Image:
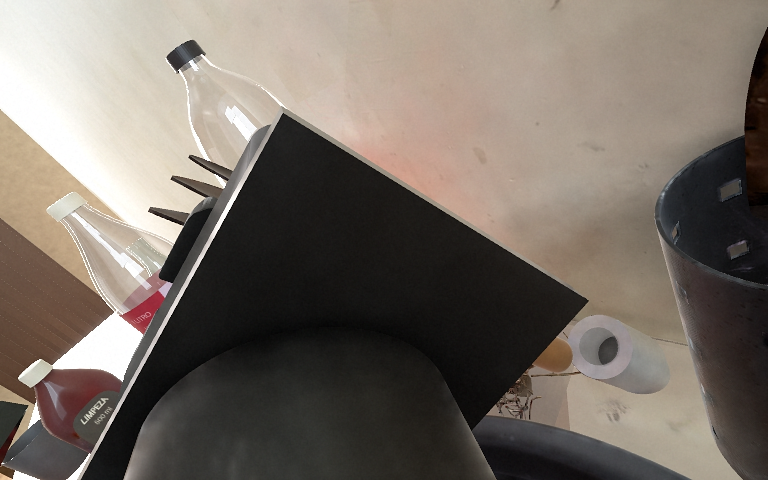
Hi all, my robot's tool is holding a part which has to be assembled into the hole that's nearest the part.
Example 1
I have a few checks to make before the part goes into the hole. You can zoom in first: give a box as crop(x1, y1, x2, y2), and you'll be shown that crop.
crop(510, 300, 640, 430)
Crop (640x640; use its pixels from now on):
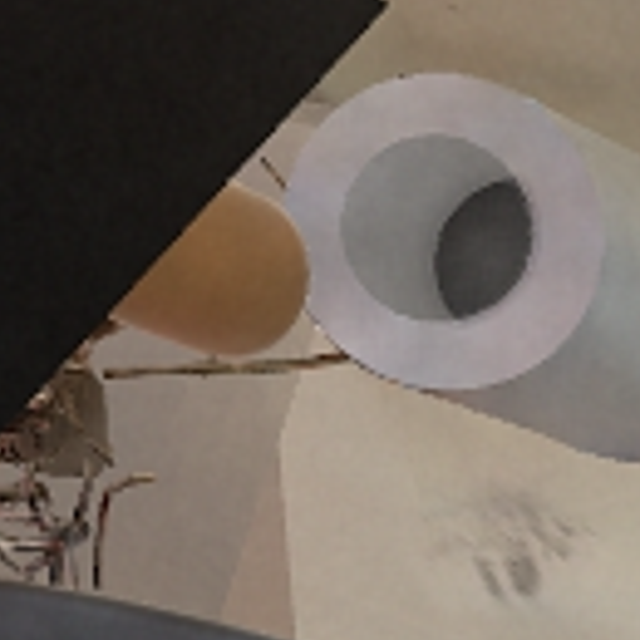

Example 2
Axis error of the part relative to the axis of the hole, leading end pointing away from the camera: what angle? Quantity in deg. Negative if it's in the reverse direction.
-2

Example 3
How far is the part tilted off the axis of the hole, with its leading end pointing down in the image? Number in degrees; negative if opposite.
2

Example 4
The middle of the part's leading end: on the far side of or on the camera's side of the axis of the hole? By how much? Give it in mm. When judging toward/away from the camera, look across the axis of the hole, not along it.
far side, 3.0 mm

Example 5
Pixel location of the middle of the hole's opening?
(432, 227)

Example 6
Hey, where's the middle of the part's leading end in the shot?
(241, 278)

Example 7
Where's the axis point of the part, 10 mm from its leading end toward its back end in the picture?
(196, 258)

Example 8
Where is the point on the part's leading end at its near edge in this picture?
(312, 309)

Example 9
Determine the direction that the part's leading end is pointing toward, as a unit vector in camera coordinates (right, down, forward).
[0.80, 0.40, 0.45]

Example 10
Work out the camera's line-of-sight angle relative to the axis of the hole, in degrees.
28°

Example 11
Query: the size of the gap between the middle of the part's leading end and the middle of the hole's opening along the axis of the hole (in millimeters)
33.5 mm

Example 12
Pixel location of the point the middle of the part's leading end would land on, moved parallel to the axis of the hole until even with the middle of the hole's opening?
(375, 327)

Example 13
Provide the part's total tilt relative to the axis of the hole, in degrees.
3°
